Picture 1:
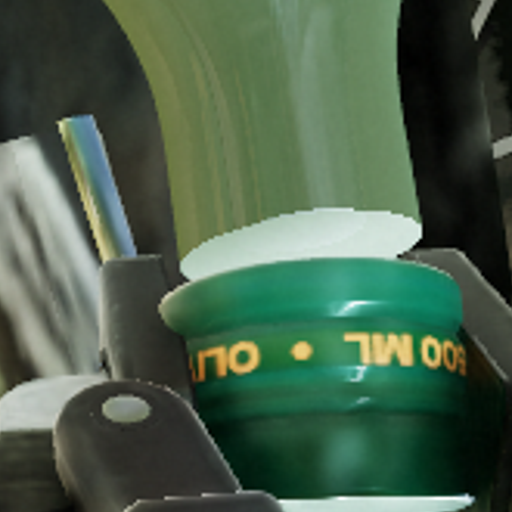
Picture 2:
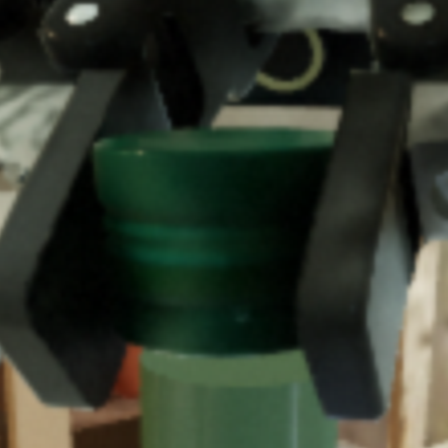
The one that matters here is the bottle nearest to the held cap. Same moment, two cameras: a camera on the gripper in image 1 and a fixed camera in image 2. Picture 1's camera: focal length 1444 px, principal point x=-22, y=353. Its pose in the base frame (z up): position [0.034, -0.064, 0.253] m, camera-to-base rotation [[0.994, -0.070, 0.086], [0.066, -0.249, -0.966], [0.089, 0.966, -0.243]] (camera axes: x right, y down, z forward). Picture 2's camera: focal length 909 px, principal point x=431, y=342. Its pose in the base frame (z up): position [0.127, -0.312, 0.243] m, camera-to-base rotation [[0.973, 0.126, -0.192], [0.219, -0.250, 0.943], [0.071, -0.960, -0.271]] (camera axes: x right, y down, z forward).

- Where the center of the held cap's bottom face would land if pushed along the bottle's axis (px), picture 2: x=241, y=355
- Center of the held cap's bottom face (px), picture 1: x=304, y=292
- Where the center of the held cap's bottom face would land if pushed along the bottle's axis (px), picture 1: x=298, y=252
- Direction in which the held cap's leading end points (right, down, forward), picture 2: [0.00, 0.95, 0.30]
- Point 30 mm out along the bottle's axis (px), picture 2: x=245, y=115
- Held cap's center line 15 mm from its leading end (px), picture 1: x=314, y=433
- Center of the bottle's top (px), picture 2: x=242, y=355
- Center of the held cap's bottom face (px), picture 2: x=241, y=322
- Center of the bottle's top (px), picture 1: x=299, y=251
